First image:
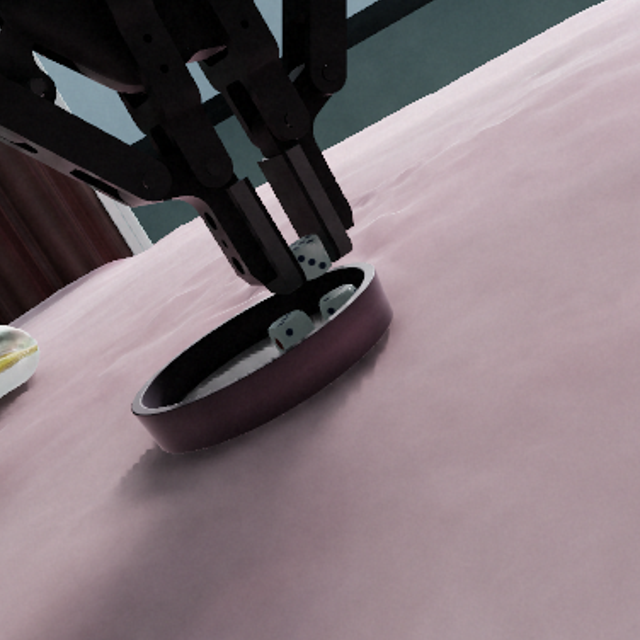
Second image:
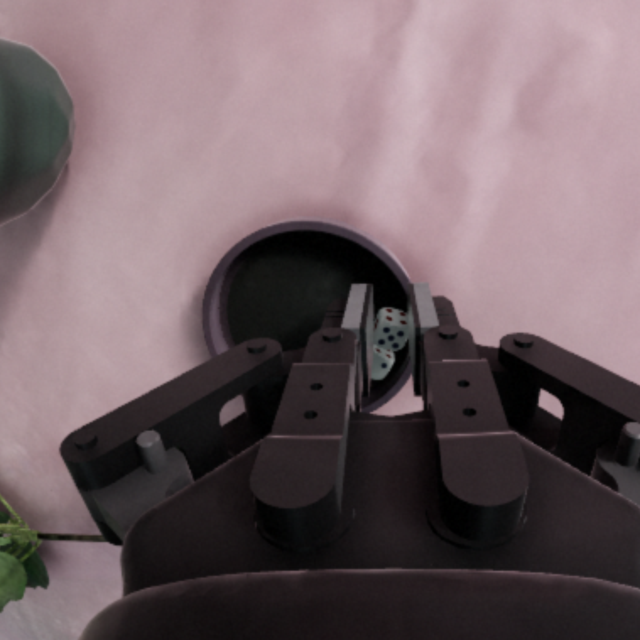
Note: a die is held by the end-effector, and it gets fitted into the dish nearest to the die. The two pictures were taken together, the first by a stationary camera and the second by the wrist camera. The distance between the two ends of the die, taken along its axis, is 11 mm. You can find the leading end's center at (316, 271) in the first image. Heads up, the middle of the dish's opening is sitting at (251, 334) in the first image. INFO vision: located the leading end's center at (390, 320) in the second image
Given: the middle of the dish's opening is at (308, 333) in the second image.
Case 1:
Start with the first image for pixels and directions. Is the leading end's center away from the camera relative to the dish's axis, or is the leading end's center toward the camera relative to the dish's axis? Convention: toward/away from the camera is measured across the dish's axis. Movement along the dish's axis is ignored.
away
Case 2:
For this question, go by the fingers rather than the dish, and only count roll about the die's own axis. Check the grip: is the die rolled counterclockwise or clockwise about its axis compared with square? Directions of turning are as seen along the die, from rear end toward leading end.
clockwise
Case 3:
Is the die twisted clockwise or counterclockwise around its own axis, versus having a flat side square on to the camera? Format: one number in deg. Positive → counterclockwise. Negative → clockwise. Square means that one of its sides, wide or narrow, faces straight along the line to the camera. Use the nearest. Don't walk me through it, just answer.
1
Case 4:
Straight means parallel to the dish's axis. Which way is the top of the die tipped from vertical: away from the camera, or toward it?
toward
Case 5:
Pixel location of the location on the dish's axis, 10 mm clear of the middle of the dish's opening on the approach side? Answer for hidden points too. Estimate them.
(234, 305)
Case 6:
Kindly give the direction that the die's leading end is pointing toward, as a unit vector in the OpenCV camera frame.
[0.43, 0.82, 0.38]
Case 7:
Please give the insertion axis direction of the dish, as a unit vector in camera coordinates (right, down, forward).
[0.48, 0.84, 0.25]
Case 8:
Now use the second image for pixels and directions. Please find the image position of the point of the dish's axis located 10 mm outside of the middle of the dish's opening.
(304, 345)
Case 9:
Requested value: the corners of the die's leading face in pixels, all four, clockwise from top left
(381, 303), (410, 312), (400, 336), (371, 328)
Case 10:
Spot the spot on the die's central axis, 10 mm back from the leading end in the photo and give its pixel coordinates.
(391, 336)
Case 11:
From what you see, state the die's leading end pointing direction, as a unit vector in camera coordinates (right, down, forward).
[0.02, -0.45, 0.89]
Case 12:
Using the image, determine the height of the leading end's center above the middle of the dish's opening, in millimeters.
4 mm
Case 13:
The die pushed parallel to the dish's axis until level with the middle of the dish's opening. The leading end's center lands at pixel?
(390, 316)
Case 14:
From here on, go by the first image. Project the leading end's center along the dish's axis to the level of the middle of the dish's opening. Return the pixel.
(322, 281)
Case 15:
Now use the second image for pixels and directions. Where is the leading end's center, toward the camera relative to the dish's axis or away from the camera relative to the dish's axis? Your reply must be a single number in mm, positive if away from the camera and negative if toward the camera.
-12
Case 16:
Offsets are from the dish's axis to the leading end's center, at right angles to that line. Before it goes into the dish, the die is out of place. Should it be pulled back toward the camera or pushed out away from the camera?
Pushed out
